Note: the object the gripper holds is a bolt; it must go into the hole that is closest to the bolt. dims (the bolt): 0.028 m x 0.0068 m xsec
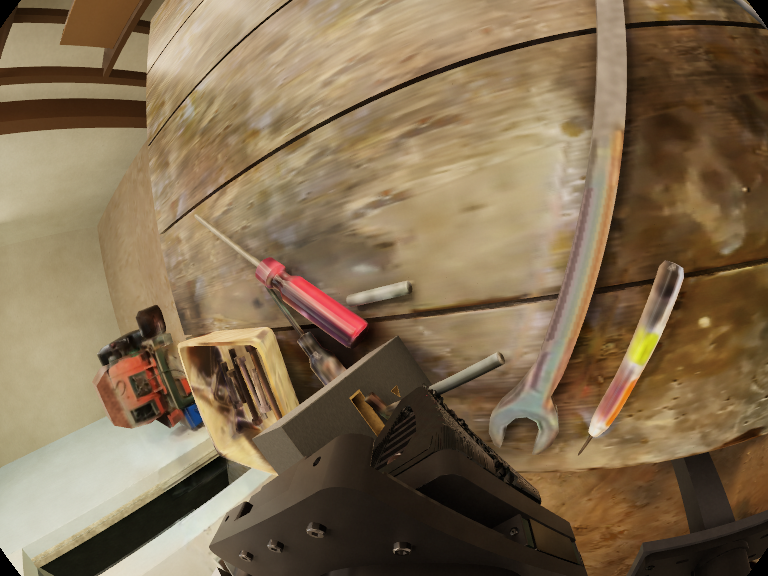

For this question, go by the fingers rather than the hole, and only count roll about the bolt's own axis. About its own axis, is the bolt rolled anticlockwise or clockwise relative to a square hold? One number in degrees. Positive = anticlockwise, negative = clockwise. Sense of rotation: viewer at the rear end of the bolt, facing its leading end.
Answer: -4
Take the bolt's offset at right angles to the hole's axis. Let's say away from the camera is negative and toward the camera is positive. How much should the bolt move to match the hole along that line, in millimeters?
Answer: +7.3 mm
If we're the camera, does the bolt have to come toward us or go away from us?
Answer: toward us
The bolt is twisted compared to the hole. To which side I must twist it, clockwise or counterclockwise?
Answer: Clockwise
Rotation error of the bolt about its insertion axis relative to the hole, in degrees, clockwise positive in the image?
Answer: -15
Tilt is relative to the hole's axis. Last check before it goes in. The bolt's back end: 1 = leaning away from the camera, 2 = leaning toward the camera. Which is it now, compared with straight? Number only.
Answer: 2
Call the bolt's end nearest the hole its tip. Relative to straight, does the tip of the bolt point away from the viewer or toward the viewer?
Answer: away
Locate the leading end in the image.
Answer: (382, 413)
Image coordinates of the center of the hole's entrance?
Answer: (371, 417)
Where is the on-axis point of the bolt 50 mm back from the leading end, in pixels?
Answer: (448, 384)
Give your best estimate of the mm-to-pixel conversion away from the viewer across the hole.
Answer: 1.3
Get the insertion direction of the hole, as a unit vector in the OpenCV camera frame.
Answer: [-0.68, 0.52, 0.51]
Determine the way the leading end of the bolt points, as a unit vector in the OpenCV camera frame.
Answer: [-0.59, 0.52, 0.61]
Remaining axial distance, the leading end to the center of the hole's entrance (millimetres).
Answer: 2.4 mm
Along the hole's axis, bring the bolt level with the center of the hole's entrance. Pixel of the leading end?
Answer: (380, 414)
